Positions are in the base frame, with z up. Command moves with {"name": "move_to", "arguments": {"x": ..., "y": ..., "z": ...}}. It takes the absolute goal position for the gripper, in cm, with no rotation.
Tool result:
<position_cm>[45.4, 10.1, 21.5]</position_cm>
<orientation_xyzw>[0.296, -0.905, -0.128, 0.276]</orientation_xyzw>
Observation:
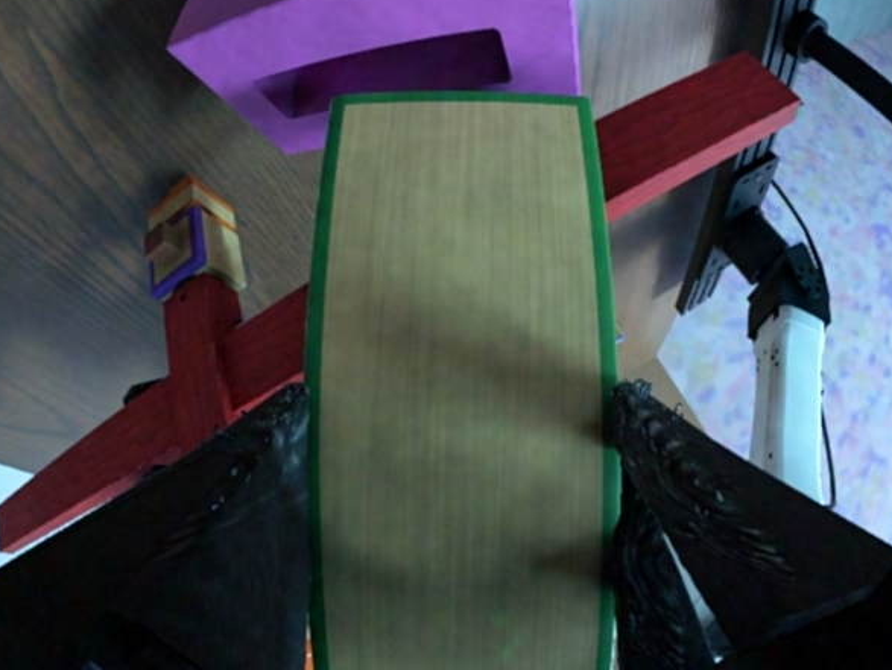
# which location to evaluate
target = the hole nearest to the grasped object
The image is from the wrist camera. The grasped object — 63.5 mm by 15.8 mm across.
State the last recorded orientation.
[0.296, -0.905, -0.128, 0.276]

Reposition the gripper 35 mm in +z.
{"name": "move_to", "arguments": {"x": 45.4, "y": 10.1, "z": 25.0}}
